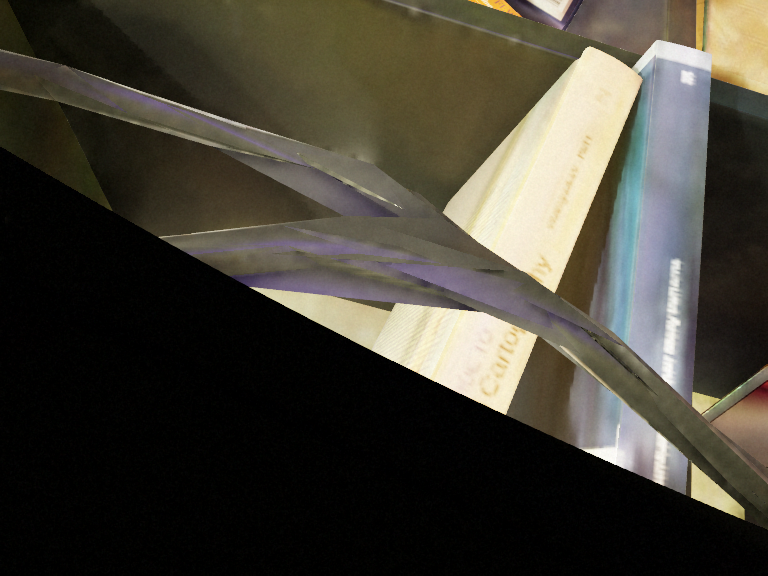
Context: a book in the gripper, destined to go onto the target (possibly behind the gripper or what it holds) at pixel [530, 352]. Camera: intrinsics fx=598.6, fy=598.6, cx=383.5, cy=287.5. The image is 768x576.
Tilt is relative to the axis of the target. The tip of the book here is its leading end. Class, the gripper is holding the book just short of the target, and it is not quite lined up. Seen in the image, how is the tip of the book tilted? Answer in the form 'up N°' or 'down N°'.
down 15°
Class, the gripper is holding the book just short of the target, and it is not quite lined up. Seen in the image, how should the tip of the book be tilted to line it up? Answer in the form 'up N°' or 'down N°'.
up 15°
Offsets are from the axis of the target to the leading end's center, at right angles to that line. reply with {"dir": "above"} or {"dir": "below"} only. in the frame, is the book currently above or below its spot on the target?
{"dir": "below"}
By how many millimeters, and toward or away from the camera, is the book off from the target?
7.2 mm toward the camera.
